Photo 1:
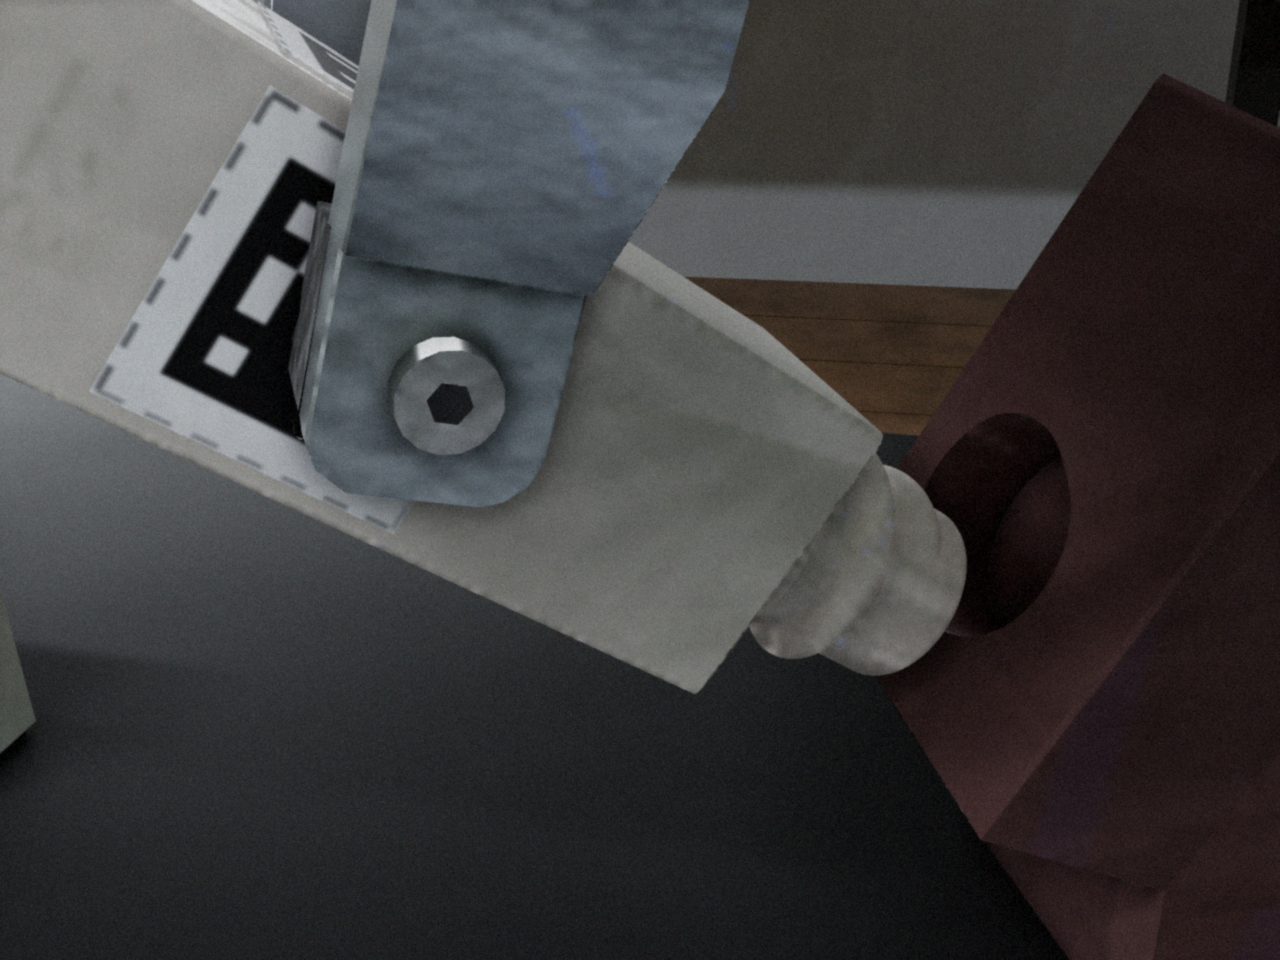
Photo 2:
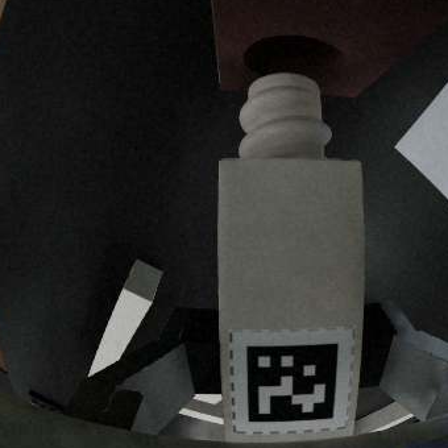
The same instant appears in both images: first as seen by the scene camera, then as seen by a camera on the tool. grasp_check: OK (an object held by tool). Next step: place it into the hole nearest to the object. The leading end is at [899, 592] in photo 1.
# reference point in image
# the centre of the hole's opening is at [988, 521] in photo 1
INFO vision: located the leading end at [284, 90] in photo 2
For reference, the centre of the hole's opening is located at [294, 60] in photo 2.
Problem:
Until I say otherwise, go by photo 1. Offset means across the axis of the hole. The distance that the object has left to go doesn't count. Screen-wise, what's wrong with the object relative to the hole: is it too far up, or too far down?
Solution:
It's too far down on the screen.

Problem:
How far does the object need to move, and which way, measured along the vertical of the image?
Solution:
11.0 mm toward the top

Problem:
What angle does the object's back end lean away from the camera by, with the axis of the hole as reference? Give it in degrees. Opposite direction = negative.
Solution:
-1.9

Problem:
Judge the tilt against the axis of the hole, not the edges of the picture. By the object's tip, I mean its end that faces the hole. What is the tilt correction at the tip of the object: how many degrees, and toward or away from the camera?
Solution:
1.9° toward the camera

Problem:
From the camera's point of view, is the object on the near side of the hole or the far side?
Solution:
The far side.

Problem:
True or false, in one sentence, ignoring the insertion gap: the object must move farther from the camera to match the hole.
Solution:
False, it must not move farther from the camera.

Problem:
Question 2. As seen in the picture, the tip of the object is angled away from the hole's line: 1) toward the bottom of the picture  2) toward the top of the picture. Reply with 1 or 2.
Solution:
1

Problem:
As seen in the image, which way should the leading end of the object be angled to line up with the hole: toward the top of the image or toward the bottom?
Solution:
top
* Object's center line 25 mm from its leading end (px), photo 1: [734, 501]
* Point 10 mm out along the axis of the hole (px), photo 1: [920, 493]
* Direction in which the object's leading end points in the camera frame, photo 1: [0.77, 0.42, 0.48]
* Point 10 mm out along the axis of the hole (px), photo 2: [296, 95]
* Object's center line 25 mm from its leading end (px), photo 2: [286, 173]
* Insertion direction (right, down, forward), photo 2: [0.00, -1.00, -0.06]
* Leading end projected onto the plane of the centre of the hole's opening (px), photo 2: [283, 78]
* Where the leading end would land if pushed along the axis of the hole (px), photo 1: [925, 602]

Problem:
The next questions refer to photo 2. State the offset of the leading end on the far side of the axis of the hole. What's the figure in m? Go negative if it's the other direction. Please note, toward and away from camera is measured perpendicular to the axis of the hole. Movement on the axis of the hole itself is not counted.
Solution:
0.0117

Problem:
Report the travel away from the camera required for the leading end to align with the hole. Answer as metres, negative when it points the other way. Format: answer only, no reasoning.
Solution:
-0.0117
